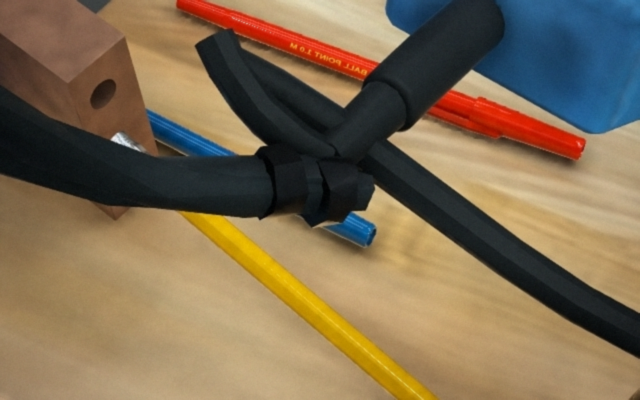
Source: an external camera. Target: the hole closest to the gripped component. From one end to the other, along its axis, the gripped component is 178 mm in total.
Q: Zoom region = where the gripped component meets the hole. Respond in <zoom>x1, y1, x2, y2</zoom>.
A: <zoom>0, 20, 140, 160</zoom>
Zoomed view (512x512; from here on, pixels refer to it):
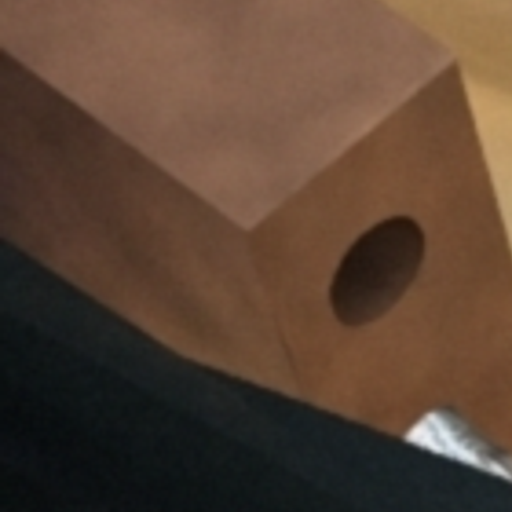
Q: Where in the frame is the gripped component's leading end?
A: [421, 446]
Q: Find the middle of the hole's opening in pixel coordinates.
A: [376, 271]
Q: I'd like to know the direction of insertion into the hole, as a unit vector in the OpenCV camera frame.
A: [-0.73, -0.53, 0.43]
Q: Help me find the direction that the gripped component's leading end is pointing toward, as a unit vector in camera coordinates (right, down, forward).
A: [-0.75, -0.62, 0.24]
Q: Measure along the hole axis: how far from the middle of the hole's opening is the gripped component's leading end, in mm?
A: 11.8 mm
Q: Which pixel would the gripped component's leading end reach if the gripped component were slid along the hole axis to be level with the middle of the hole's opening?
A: [315, 366]
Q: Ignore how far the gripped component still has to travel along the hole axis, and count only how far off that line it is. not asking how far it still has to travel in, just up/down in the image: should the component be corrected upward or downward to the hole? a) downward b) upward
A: b
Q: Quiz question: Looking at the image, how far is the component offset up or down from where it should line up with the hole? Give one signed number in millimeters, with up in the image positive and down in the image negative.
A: -8.5 mm
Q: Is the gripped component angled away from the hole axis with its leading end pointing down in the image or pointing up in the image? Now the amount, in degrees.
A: Up, 3°
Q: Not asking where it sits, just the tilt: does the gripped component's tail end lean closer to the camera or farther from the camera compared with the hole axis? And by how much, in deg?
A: Farther, 11°
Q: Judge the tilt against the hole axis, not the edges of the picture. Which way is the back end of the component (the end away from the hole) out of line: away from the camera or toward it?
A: Away from the camera
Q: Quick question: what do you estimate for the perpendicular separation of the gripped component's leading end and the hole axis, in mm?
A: 8.6 mm
